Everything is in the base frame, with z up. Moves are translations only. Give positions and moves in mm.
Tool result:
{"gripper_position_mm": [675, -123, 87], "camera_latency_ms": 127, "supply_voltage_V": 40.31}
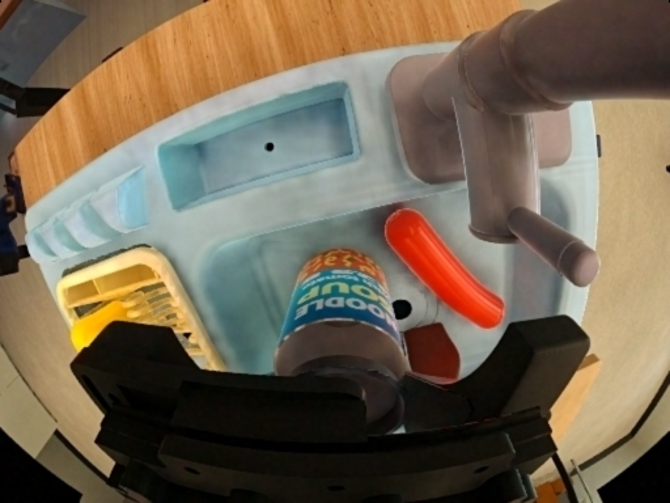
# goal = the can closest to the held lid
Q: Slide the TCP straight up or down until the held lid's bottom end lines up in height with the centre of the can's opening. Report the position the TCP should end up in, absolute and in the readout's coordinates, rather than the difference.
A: [675, -123, 86]
